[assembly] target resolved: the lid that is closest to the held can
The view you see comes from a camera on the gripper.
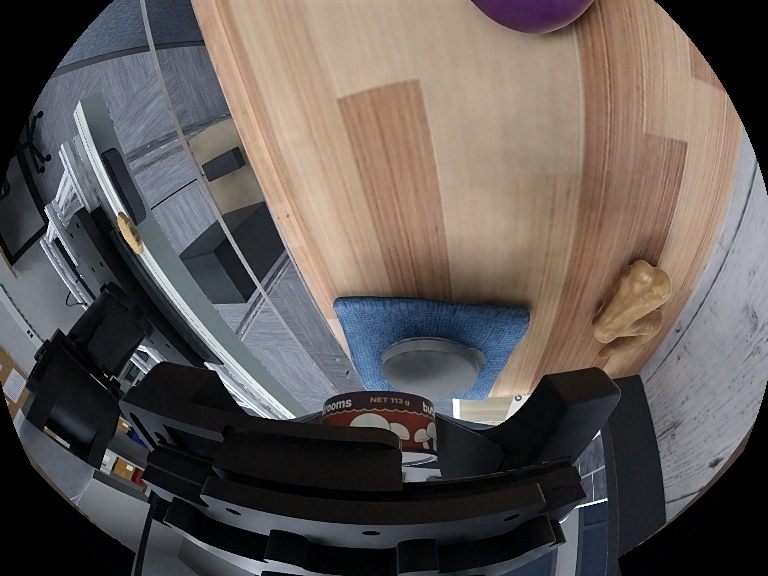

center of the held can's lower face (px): (378, 411)
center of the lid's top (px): (429, 378)
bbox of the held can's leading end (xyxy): [323, 390, 434, 424]
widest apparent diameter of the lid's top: 97 px
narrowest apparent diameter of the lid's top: 48 px
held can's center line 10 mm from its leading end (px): (378, 426)
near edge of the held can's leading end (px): (377, 390)
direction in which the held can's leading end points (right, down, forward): [0.00, -0.72, 0.70]
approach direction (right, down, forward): [0.18, -0.67, 0.72]
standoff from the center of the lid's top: 27.8 mm
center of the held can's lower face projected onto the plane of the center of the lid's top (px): (387, 371)
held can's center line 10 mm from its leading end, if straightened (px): (375, 426)
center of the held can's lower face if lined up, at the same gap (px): (424, 418)
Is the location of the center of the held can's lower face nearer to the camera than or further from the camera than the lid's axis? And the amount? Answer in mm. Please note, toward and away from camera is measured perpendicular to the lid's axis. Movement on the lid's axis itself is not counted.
nearer, 0.2 mm
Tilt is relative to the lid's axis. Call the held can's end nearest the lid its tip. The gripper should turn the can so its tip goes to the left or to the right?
So the tip goes to the right.
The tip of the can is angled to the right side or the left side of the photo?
It is angled to the left side.
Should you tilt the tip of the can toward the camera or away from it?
away
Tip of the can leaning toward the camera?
Yes
